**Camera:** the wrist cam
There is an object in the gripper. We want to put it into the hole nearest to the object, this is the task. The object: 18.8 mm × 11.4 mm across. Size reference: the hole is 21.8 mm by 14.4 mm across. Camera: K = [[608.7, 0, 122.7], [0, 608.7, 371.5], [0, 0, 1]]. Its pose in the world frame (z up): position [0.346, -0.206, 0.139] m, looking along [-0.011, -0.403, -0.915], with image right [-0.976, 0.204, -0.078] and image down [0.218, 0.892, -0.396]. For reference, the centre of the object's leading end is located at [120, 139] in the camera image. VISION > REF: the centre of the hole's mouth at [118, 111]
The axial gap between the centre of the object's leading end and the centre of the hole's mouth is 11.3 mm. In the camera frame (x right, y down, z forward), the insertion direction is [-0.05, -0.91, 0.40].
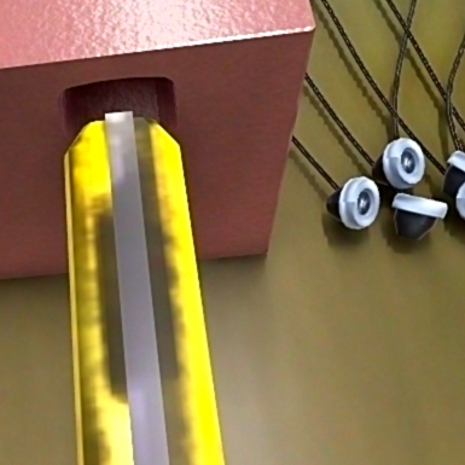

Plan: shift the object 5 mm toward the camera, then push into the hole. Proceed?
Not yet. That move goes the wrong way. Turn the object 3° counterclockwise, as seen from its tail end. Shift the object 5 mm away from the camera. Then slide it straight in.

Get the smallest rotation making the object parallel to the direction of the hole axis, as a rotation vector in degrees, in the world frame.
[1, 0, -1]

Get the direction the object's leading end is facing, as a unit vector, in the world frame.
[-0.13, -0.99, 0.01]

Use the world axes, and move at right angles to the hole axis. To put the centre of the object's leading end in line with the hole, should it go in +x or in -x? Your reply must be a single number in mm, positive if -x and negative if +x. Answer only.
0

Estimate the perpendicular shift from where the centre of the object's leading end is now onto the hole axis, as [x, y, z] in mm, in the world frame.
[0.1, 0.0, -4.7]

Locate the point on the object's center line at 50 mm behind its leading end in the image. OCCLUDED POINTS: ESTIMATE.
[146, 419]

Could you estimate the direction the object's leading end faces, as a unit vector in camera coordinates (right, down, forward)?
[-0.07, -0.92, 0.39]

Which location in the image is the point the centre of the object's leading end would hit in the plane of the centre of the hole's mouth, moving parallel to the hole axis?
[117, 90]
